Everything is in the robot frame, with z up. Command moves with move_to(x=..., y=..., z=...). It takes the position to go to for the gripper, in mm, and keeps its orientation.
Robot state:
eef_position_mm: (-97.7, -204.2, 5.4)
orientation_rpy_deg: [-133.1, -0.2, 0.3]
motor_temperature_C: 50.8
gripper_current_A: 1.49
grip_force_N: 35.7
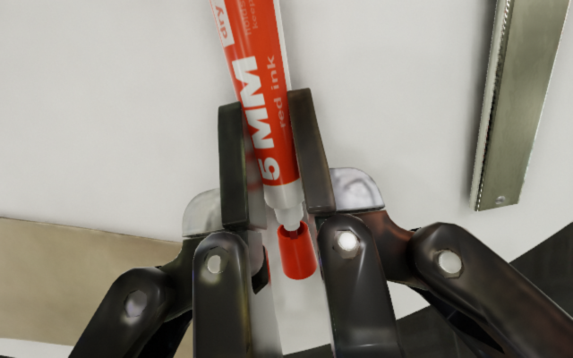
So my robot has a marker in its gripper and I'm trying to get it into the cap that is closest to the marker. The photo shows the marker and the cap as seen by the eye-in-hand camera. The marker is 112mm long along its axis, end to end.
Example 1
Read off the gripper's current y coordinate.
-204.2
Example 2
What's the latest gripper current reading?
1.49 A
